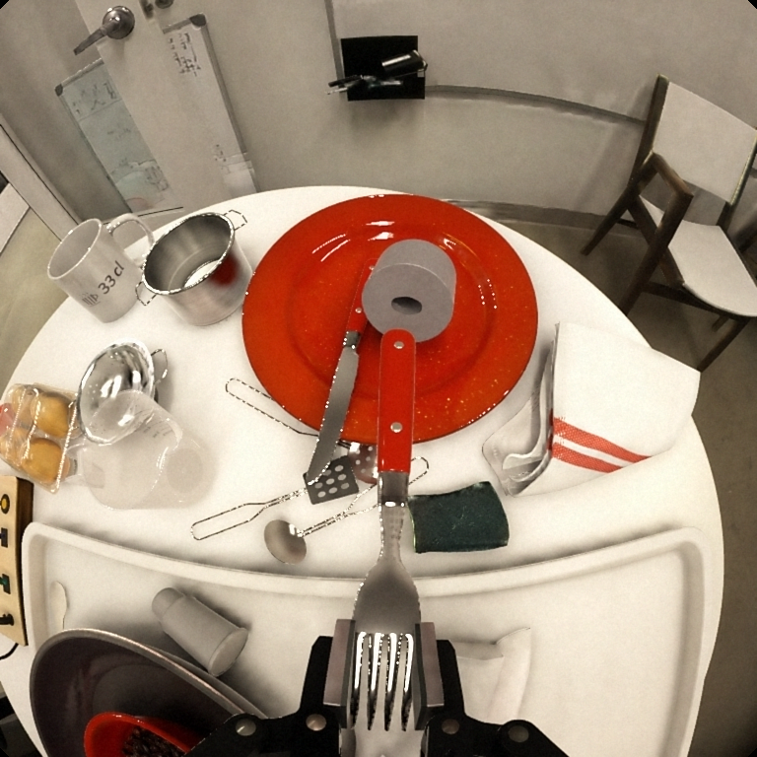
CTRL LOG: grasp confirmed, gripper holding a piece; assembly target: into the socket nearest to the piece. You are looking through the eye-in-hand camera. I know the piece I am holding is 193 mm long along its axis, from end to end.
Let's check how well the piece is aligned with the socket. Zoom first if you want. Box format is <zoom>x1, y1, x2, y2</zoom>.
<zoom>320, 250, 510, 440</zoom>
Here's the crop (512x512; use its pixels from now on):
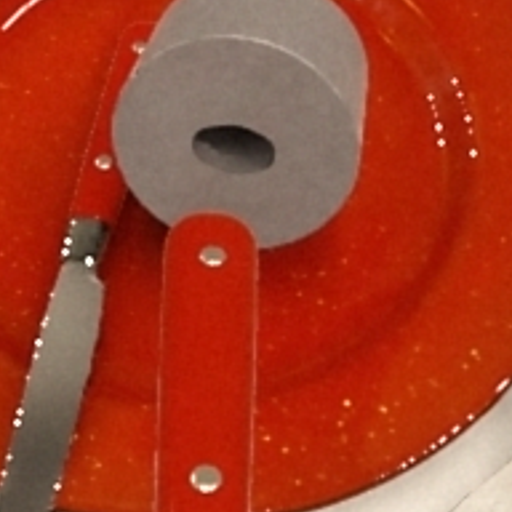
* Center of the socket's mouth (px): x=233, y=149
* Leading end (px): x=211, y=218
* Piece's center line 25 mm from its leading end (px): x=208, y=306
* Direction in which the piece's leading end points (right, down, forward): [0.06, -0.76, 0.65]
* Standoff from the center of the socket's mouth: 35.1 mm
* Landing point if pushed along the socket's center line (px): x=238, y=134
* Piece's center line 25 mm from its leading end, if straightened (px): x=188, y=294

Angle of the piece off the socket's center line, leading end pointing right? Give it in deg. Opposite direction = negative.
-10

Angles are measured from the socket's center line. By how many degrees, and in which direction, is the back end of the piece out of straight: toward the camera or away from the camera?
4°, away from the camera

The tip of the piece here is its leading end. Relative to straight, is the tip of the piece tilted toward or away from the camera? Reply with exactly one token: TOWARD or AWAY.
TOWARD

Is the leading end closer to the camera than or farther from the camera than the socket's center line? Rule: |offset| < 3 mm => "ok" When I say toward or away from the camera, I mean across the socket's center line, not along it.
Closer

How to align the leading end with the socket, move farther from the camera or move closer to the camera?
Farther
